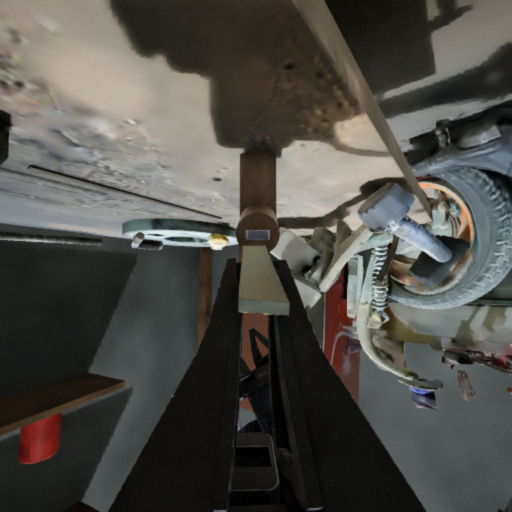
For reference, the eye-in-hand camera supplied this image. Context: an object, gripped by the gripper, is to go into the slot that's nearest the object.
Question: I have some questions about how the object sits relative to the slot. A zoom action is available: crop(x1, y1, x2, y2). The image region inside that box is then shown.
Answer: crop(200, 200, 310, 310)
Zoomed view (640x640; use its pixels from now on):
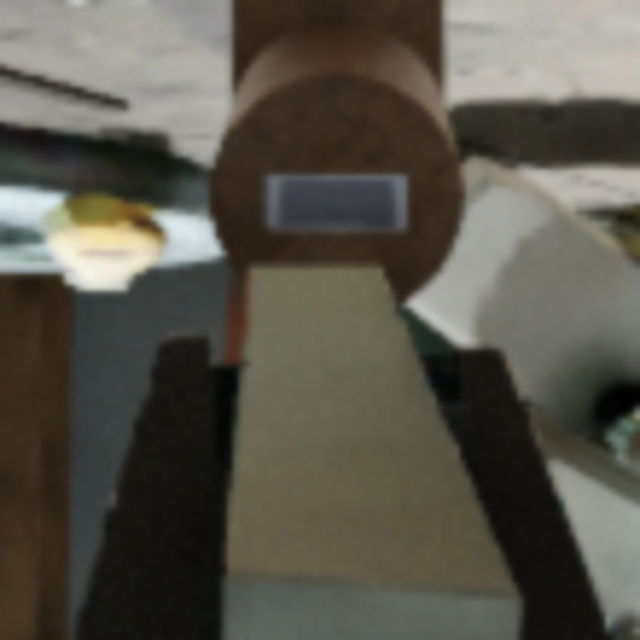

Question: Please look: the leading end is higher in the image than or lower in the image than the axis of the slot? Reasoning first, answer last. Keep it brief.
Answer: Leading end at (314, 290), slot at (336, 202)
Gap along the axis ≈ 36.9 mm
Pushed straight in, it lands at (321, 168)
Its miss has a component of 33.9 px up in the image
Scale that way ≈ 10.54 px/mm
Offset = 33.9 / 10.54 = 3.2 mm
Answer: higher

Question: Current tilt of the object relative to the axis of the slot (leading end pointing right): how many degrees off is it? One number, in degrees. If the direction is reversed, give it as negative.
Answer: -3

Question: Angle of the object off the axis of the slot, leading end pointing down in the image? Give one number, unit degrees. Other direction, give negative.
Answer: 2

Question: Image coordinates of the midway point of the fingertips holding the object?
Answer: (327, 391)

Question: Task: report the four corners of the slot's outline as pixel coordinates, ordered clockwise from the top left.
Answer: (275, 178), (398, 178), (397, 226), (275, 225)

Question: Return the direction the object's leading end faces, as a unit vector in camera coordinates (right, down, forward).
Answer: [-0.05, -0.29, 0.96]

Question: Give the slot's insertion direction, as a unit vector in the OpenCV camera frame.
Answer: [0.01, -0.33, 0.95]
